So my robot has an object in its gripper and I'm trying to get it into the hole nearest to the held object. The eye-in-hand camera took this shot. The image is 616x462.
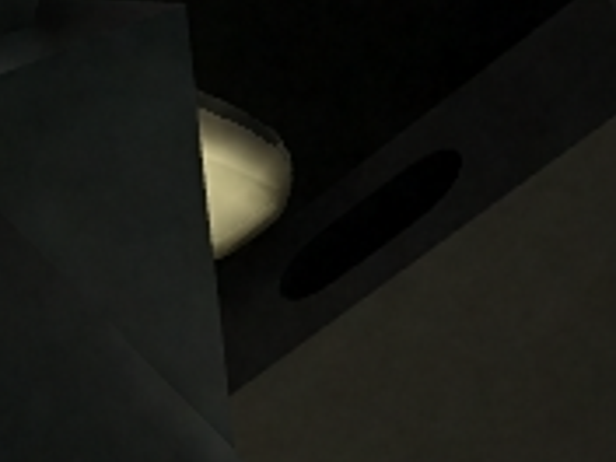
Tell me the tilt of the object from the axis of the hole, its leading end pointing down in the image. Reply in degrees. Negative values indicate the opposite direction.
-3
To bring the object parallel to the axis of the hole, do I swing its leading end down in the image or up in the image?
Down
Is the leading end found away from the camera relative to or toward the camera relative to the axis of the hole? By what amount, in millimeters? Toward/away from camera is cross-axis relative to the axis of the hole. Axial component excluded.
Away, 10.0 mm
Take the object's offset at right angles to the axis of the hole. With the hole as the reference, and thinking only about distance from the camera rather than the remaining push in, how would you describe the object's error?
Further from the camera than the target
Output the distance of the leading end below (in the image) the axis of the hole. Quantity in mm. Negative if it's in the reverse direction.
4.7
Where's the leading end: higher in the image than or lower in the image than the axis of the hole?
Lower
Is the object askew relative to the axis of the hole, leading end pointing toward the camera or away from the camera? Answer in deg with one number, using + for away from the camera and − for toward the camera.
6
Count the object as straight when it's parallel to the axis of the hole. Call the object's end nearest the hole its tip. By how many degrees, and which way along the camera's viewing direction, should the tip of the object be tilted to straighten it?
6° toward the camera
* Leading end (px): (258, 226)
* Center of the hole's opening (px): (367, 226)
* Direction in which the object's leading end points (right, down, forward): [0.81, 0.37, 0.46]
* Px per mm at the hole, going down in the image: 11.6
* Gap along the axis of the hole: 2.8 mm
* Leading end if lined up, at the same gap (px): (344, 213)
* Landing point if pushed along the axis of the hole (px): (281, 238)
